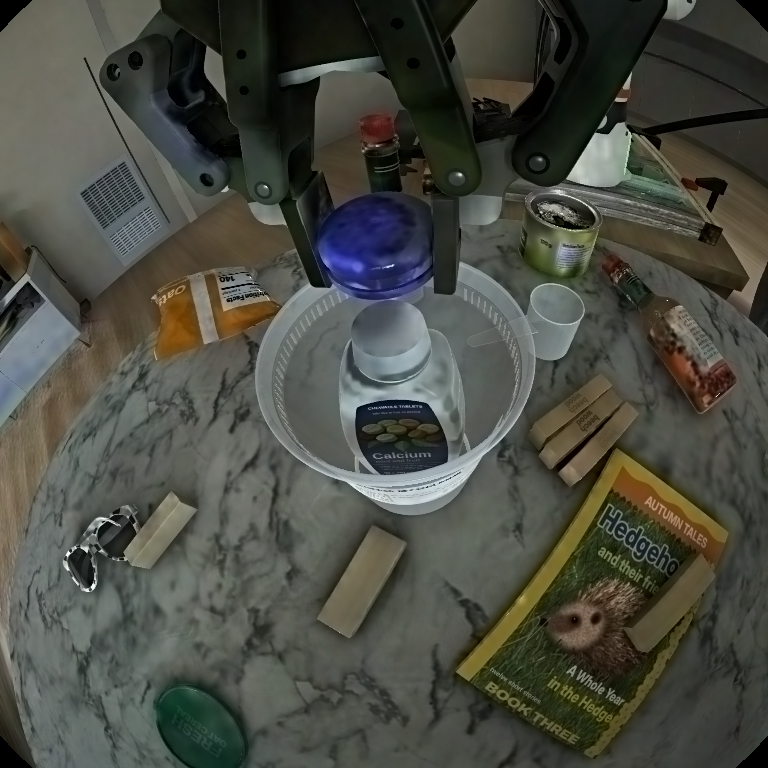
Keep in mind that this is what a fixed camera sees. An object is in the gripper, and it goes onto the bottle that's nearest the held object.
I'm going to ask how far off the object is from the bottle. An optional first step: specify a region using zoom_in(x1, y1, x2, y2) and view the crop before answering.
zoom_in(290, 190, 540, 440)
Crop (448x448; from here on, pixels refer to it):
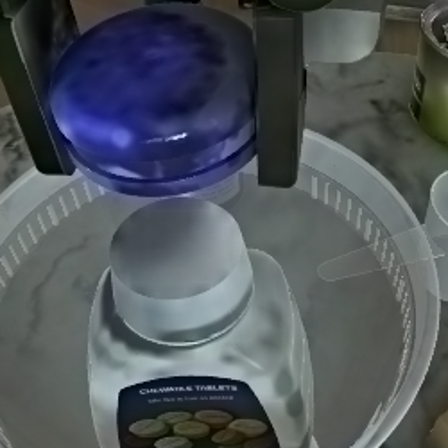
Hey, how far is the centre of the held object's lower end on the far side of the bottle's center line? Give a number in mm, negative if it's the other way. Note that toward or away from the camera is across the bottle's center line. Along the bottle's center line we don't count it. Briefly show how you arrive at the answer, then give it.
Leading end at (168, 118), bottle at (175, 244)
Gap along the axis ≈ 33.0 mm
Pushed straight on, it lands at (187, 231)
Its miss has a component of 10.6 px further from the camera
Scale that way ≈ 3.26 px/mm
Offset = 10.6 / 3.26 = 3.3 mm
Final answer: 3.3
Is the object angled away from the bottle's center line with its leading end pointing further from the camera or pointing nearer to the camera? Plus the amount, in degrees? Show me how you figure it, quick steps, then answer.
Leading end at (168, 118)
10 mm back along its center line: (159, 79)
If it were straight, that would be at (160, 75)
The difference has a component of 2.8 px nearer to the camera
At about 2.99 px/mm, that's 2.8 / 2.99 = 0.9 mm
Its top leans asin(0.9 / 10) = 5° that way, so its leading end points further from the camera
Final answer: 5 degrees further
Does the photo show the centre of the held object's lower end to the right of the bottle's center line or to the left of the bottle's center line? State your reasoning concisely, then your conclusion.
Leading end at (168, 118), bottle at (175, 244)
Gap along the axis ≈ 33.0 mm
Pushed straight on, it lands at (187, 231)
Its miss has a component of 14.8 px to the right
Scale that way ≈ 4.41 px/mm
Offset = 14.8 / 4.41 = 3.4 mm
Final answer: right
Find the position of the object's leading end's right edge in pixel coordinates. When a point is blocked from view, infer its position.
(270, 98)
